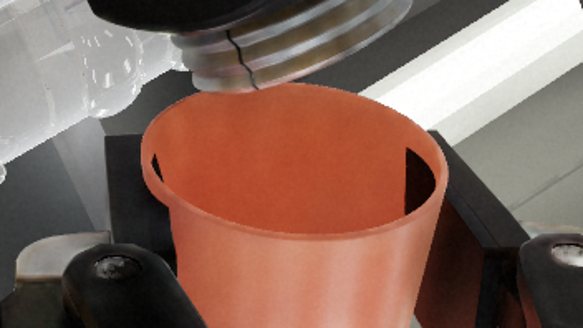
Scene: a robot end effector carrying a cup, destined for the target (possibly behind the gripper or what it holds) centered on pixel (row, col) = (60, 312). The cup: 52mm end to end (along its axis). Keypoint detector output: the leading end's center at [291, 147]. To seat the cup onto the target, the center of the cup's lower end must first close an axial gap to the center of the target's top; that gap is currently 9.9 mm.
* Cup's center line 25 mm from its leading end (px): [281, 300]
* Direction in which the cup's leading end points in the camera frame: [-0.02, -0.91, -0.40]
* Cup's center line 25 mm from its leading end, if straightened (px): [364, 308]
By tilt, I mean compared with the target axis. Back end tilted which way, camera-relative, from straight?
Away from the camera.
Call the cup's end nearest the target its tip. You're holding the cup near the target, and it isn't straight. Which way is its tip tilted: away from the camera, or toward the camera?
toward
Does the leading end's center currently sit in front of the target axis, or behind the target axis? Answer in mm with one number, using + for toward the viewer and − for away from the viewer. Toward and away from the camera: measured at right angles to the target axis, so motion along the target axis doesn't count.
-0.4
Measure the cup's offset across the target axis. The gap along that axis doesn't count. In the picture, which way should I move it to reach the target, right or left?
right
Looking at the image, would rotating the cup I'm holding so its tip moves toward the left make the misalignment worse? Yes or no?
No
